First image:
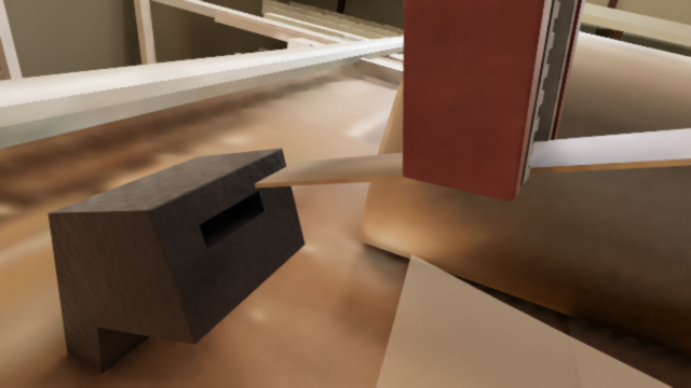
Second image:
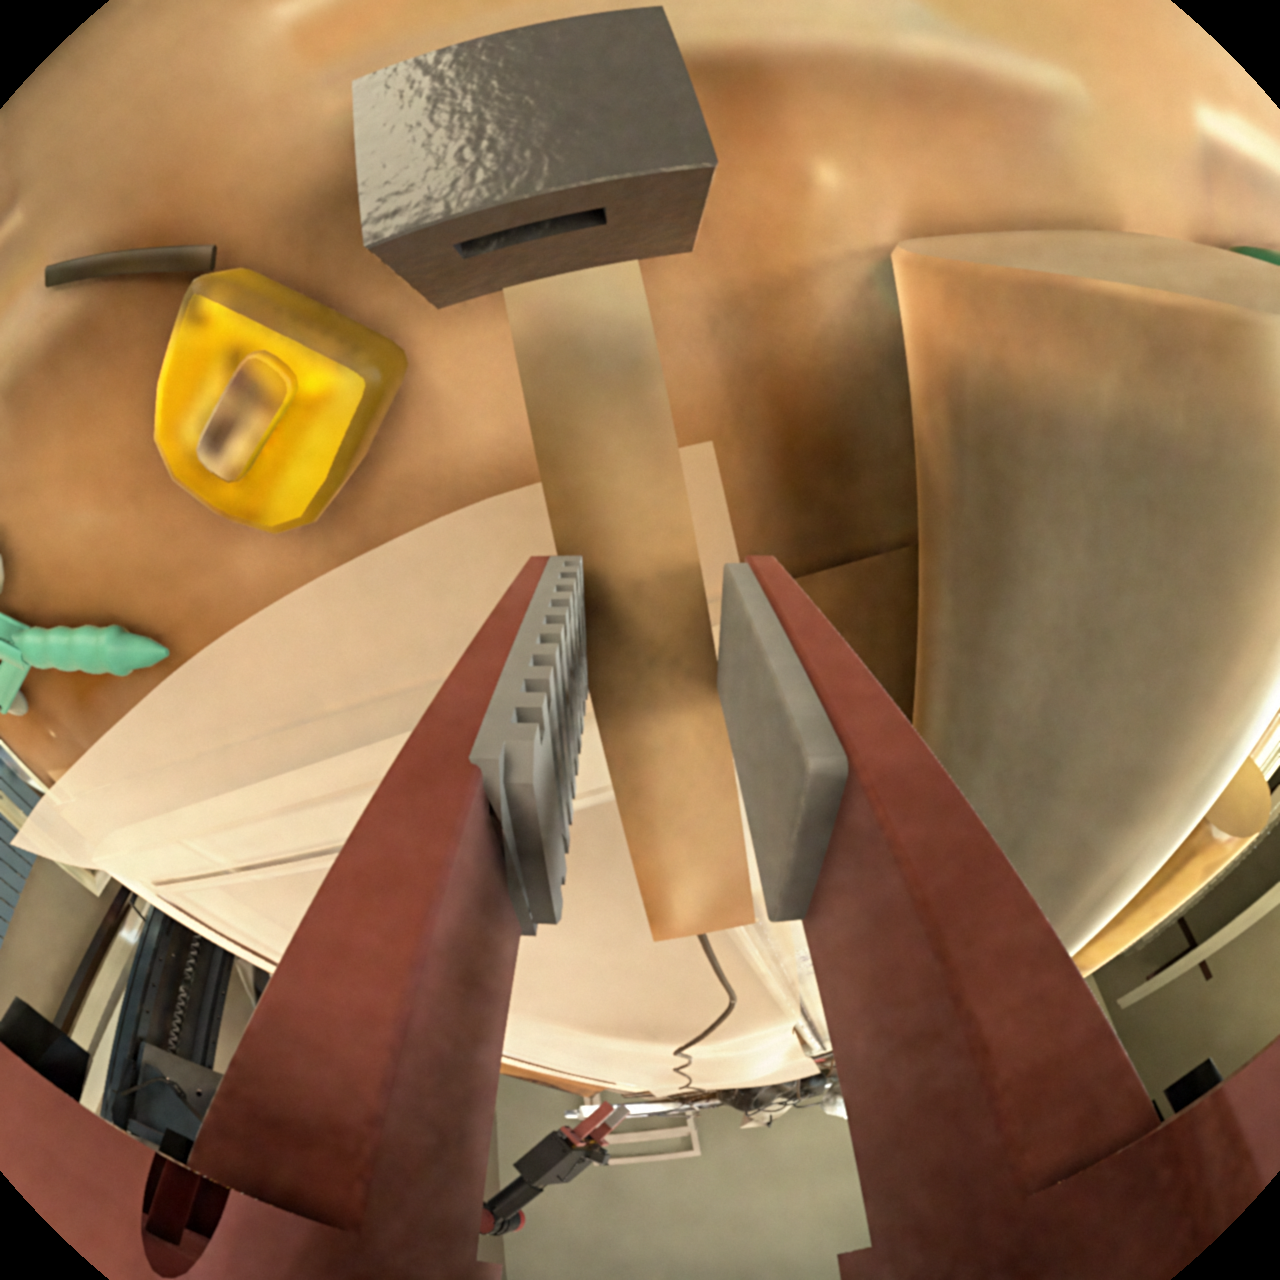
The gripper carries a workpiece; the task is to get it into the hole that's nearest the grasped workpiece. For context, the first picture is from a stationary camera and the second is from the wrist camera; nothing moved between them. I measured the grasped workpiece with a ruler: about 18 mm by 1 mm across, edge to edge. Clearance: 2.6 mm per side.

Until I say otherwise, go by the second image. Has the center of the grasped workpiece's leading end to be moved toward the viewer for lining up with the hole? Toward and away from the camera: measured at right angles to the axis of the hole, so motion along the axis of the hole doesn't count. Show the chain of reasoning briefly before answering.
The second image: leading end at (570, 273), hole at (531, 232)
The first image: leading end at (277, 173), hole at (235, 217)
Let g be the gap along the axis, d the offset away from the second image's camera, and s the offset to the right in the second image
s ≈ 4.1 mm
In the second image it looks 6.8 mm out along the axis: 0.89 g + 0.46 d - 0.01 s = 6.8
In the first image it looks -10.6 mm across the axis (down is positive): 0.94 d - 0.34 s = -10.6
Solving: g = 12.7 mm, d = -9.8 mm
Answer: no
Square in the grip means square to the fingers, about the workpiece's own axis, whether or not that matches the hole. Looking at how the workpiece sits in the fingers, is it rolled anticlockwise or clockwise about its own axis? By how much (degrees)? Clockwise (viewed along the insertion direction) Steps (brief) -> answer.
Across its leading end, its midline runs from (503, 289) to (637, 261)
Square in the fingers, that would run from (503, 290) to (637, 260)
So it's rolled about 1° clockwise
Answer: clockwise, 1°
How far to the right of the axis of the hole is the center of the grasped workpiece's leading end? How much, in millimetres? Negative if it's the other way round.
4.1
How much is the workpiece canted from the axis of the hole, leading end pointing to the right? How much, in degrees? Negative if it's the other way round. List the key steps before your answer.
Leading end at (570, 273)
50 mm back along its center line: (644, 636)
If it were straight, that would be at (646, 635)
The difference has a component of 2.1 px to the left
At about 7.46 px/mm, that's 2.1 / 7.46 = 0.3 mm
Its back end leans asin(0.3 / 50) = 0° that way
Answer: 0
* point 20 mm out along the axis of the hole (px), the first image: (300, 216)
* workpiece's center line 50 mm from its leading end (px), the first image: (492, 158)
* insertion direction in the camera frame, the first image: [-0.89, 0.04, 0.45]
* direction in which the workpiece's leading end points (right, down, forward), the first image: [-0.89, 0.03, 0.46]
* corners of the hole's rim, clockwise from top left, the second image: (452, 244), (605, 206), (607, 224), (463, 259)
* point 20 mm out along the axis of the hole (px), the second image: (554, 346)
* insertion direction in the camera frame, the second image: [-0.20, -0.95, -0.25]
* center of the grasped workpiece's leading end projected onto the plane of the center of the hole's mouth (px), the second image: (553, 196)
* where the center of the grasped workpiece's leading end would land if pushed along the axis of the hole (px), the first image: (236, 176)
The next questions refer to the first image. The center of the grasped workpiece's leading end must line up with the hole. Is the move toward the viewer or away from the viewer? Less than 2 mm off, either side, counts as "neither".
neither
